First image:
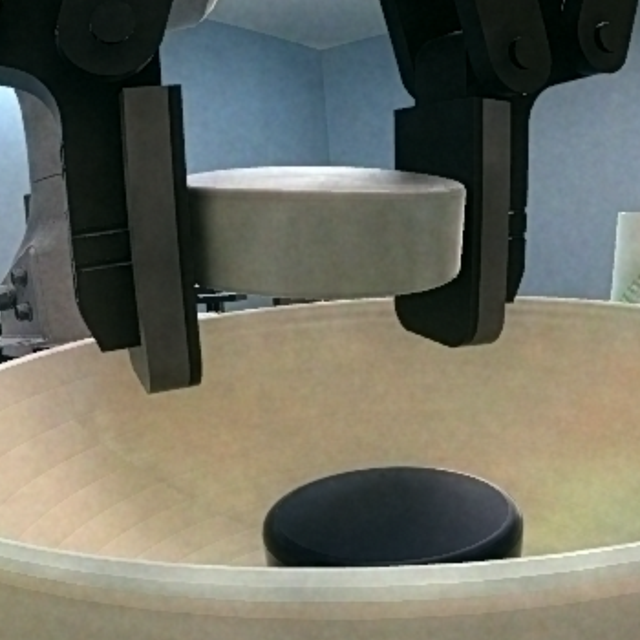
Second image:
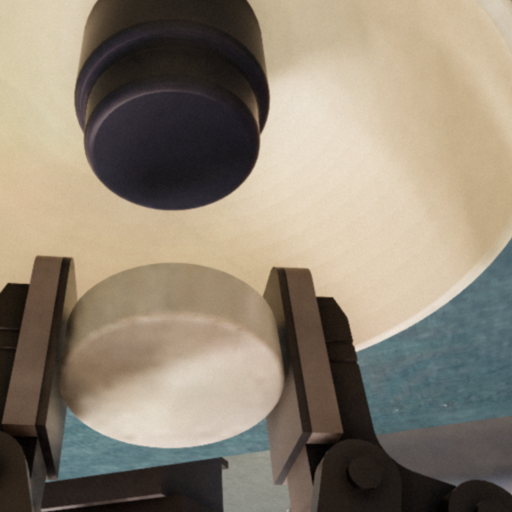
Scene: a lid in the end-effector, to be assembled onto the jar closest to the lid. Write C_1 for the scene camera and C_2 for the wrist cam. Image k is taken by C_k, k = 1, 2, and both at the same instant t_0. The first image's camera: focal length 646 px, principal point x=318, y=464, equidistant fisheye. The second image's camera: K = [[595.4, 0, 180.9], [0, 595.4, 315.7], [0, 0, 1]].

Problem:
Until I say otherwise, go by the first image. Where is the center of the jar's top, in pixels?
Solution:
x=391, y=506
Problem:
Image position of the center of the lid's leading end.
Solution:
x=316, y=262
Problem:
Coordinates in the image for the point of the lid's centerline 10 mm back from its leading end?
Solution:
x=316, y=192
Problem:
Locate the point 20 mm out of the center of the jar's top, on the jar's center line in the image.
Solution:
x=385, y=354
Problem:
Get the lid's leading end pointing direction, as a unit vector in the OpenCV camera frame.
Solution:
[-0.01, 0.86, 0.50]
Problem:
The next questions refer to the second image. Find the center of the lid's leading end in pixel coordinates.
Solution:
x=171, y=338
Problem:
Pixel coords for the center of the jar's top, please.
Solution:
x=172, y=156
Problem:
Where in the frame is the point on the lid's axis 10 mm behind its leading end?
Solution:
x=172, y=380
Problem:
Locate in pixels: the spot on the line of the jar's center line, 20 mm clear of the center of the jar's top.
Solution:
x=172, y=237
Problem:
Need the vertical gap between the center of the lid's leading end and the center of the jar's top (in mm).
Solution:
31.3 mm
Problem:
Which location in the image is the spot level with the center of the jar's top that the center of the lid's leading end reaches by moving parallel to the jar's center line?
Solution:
x=172, y=212
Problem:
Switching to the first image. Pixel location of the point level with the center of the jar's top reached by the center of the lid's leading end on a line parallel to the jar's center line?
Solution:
x=331, y=471
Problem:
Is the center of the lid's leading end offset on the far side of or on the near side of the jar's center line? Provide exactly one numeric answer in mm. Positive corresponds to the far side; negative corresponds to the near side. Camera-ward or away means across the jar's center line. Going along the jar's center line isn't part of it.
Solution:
14.5
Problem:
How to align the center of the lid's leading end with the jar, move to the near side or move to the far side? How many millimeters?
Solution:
near side, 14.5 mm
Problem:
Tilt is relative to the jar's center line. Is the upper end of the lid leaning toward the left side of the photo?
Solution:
No
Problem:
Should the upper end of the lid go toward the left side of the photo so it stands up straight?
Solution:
Yes
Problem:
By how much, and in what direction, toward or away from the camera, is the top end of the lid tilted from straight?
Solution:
11° toward the camera
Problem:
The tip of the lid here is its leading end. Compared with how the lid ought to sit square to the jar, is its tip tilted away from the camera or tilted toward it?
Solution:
Away from the camera
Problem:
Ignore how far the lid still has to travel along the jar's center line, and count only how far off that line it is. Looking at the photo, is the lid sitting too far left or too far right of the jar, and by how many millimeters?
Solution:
Too far left, 8.1 mm
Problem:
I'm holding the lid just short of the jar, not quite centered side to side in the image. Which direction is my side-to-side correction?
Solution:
Rightward.
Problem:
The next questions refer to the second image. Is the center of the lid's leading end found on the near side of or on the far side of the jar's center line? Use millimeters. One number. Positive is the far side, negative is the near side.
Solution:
16.6
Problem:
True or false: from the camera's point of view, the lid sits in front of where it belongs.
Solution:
False
